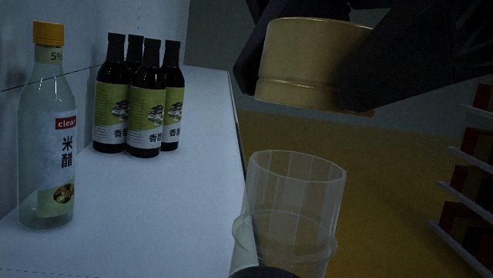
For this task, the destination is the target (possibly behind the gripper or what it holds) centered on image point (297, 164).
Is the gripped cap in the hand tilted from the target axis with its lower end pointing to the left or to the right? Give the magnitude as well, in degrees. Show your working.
Lower end at (312, 108)
20 mm back along its center line: (323, 43)
If it were straight, that would be at (325, 43)
The difference has a component of 1.4 px to the left
At about 3.32 px/mm, that's 1.4 / 3.32 = 0.4 mm
Its upper end leans asin(0.4 / 20) = 1° that way, so its lower end points to the right
=> right, 1 deg
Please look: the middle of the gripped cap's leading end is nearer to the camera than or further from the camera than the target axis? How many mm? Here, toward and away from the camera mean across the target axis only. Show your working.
Lower end at (312, 108), target at (297, 164)
Gap along the axis ≈ 19.3 mm
Pushed straight on, it lands at (301, 166)
Its miss has a component of 0.8 px nearer to the camera
Scale that way ≈ 0.88 px/mm
Offset = 0.8 / 0.88 = 0.9 mm
=> nearer, 0.9 mm
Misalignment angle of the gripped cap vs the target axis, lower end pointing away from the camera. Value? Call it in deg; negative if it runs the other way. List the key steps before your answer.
If it were straight, the gripped cap would be seen about 82° from end-on
It's seen about 89° from end-on
Its upper end leans 89 - 82 = 7° further from the camera, so its lower end points nearer to the camera
=> -7
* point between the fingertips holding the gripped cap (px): (292, 93)
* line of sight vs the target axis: 73 deg
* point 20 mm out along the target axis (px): (309, 104)
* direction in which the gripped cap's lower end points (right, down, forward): [-0.15, 0.98, 0.12]
